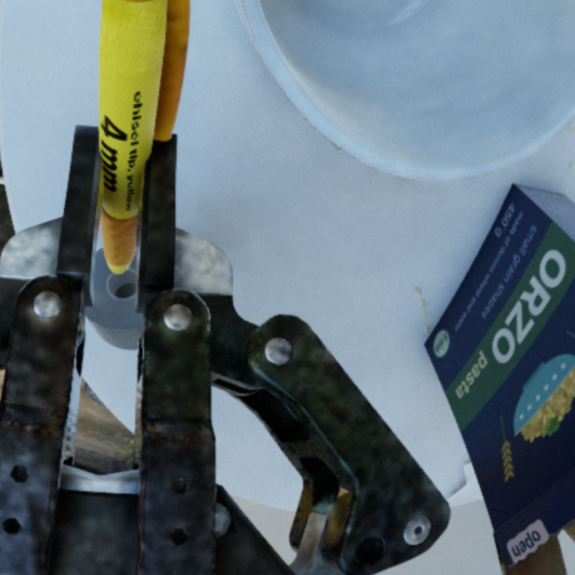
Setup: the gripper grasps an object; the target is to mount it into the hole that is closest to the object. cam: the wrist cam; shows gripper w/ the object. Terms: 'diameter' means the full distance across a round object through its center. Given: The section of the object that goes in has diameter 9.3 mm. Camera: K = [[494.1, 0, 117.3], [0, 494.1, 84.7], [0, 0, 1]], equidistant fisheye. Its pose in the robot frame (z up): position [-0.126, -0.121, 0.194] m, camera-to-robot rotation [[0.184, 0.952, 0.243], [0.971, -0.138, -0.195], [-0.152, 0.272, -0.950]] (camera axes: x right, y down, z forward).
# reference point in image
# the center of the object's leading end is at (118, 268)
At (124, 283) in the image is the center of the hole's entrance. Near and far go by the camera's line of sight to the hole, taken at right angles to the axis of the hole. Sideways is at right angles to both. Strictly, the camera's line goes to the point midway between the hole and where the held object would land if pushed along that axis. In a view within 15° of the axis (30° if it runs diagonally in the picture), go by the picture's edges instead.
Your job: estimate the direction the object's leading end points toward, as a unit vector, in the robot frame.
[0.81, -0.26, -0.52]
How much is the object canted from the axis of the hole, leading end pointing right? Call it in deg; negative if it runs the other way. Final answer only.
-9
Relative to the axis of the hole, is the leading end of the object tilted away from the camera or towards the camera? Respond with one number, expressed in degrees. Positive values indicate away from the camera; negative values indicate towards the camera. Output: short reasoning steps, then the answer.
Leading end at (118, 268)
50 mm back along its center line: (122, 201)
If it were straight, that would be at (86, 190)
The difference has a component of 21.3 px towards the camera
At about 3.04 px/mm, that's 21.3 / 3.04 = 7.0 mm
Its back end leans asin(7.0 / 50) = 8° that way, so its leading end points away from the camera
Answer: 8
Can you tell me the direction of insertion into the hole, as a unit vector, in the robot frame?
[0.88, -0.06, -0.48]
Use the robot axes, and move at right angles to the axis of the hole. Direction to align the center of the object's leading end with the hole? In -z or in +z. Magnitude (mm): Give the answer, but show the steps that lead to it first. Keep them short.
Move right ≈ -0.3 mm, along [-0.13, 0.92, -0.37]
Move away from the camera ≈ -1.7 mm, along [-0.46, -0.39, -0.80]
z: -0.3 × -0.37 + -1.7 × -0.8 = 1.5 mm
Answer: 1.5 mm +z
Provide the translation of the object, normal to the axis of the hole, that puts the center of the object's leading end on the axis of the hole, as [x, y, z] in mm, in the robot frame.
[0.8, 0.4, 1.5]
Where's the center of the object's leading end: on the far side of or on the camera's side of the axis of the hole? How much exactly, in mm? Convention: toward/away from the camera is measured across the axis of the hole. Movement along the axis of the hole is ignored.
1.7 mm to the far side
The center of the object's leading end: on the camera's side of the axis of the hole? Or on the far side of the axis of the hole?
Far side
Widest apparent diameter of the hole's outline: 32 px
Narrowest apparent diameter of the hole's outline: 28 px
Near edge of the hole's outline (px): (129, 297)
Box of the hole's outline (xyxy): [108, 269, 139, 298]
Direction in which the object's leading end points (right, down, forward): [-0.02, 0.67, 0.74]
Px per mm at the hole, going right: 2.7
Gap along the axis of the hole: 10.4 mm
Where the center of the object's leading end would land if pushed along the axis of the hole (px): (123, 279)
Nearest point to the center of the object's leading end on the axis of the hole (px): (119, 272)
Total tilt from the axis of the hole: 12°
